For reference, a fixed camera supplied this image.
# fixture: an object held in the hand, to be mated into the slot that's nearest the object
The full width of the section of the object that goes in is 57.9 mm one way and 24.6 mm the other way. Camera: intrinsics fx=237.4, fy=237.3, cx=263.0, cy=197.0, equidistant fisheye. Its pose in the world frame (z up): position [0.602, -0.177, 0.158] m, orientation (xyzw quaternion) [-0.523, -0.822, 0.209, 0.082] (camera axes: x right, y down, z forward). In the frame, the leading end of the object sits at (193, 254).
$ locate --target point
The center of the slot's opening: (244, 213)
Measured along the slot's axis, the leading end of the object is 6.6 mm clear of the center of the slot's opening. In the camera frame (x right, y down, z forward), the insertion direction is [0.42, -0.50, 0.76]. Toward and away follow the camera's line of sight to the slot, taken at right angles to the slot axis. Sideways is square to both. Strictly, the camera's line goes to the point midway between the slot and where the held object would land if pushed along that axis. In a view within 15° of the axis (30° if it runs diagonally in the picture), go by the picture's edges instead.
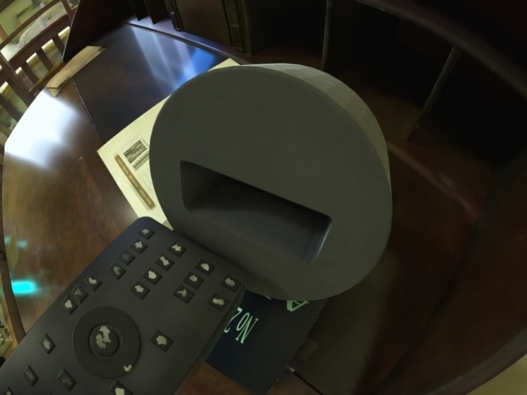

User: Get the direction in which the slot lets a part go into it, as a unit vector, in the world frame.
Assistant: [-0.87, 0.00, -0.50]

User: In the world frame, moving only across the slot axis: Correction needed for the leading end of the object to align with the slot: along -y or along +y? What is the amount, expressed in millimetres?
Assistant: +y, 20 mm

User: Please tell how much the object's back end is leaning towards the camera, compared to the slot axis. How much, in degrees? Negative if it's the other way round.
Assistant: -4

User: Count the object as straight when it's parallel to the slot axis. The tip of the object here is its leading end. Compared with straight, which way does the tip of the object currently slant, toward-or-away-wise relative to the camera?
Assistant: Toward the camera

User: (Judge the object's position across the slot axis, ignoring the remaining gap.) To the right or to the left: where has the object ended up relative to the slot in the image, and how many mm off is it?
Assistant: To the left, 4 mm

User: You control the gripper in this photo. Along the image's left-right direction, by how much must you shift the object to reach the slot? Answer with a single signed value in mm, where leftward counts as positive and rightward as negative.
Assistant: -4 mm

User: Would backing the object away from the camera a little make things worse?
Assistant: Yes

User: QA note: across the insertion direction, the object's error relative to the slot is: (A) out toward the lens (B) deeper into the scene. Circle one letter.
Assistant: B

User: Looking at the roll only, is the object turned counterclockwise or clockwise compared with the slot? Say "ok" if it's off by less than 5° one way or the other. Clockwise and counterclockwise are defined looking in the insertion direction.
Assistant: ok

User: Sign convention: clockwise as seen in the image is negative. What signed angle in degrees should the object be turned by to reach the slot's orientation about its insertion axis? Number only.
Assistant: 3

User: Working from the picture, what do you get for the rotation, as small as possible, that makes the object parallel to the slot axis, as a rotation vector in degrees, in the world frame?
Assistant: [0, -4, 0]
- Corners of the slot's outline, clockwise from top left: (179, 157), (334, 218), (311, 268), (183, 209)
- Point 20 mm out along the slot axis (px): (212, 249)
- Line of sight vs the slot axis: 47°
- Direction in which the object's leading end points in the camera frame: [0.42, -0.56, 0.71]
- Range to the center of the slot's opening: 8.4 cm
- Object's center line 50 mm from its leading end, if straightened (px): (118, 337)
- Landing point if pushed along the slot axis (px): (201, 245)
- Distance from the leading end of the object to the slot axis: 37 mm
